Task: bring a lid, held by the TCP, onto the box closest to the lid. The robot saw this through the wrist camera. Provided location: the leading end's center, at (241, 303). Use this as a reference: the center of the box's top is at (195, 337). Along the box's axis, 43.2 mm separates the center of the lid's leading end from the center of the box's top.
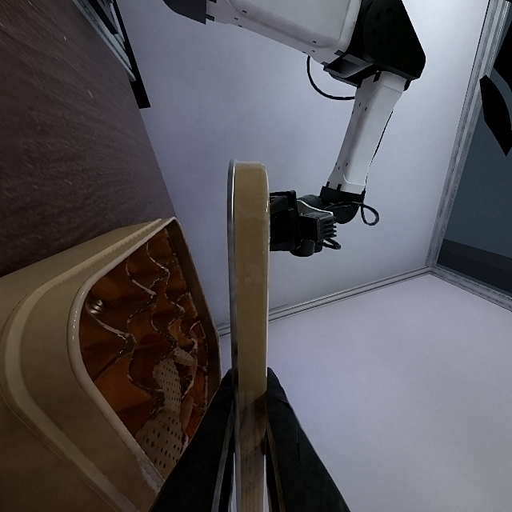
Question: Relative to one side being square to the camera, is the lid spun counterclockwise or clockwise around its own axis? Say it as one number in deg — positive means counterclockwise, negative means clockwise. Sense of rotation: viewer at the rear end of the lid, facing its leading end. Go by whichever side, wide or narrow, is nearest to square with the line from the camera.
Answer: 27.7

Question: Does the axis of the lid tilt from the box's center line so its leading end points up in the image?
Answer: yes

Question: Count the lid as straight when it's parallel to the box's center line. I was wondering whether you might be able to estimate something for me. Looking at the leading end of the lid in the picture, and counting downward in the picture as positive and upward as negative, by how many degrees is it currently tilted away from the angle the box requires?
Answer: -14.7°

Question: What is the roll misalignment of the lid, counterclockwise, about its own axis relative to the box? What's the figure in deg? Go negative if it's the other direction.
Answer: -6.5

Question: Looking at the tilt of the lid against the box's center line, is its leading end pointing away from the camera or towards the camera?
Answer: away

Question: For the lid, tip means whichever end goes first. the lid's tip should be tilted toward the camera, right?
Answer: yes

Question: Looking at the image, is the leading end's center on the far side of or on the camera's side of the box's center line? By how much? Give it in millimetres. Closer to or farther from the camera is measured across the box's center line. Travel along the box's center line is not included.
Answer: Can't tell exactly from this view: somewhere between 13.0 mm to the camera's side and 1.0 mm to the far side. I'd look again from closer, or from another side.

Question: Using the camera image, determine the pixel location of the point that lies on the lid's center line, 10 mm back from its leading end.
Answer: (253, 303)

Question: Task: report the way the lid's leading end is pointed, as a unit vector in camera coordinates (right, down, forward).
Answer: [-1.00, 0.01, -0.04]

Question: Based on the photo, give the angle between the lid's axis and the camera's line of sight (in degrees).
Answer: 88.1

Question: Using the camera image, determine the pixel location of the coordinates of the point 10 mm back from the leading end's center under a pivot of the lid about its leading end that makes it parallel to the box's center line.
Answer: (252, 300)

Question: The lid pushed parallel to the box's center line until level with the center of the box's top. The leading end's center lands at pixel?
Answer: (189, 318)
